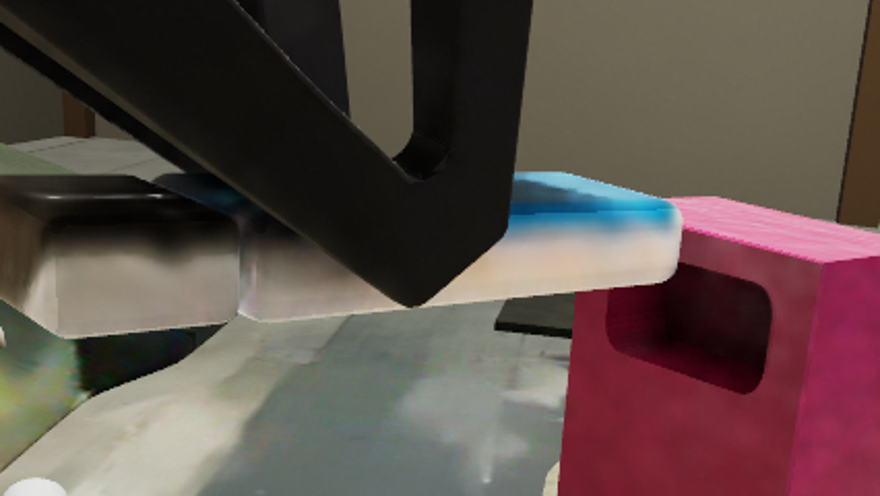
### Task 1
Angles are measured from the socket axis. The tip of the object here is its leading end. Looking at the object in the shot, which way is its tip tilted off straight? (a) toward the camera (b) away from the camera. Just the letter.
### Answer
a
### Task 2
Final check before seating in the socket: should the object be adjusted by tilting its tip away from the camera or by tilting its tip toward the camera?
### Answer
It should be adjusted by tilting its tip 4° away from the camera.
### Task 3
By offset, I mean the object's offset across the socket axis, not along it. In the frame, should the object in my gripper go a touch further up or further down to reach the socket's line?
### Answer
down
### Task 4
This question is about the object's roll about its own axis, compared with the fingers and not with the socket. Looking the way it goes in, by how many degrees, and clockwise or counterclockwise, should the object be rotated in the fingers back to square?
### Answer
It should be rotated 8° clockwise back to square.
